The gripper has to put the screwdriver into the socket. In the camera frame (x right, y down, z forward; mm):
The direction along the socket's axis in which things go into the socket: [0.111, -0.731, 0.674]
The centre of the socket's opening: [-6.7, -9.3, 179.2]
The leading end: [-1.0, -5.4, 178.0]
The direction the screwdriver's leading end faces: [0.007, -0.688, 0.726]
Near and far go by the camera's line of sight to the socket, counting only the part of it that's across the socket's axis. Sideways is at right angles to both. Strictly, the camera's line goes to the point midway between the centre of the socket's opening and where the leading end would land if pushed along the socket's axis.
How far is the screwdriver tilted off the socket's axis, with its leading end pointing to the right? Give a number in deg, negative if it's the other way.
-5.3

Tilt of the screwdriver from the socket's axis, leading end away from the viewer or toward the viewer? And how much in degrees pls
4.7° away

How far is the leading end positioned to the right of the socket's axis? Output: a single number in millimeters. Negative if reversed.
6
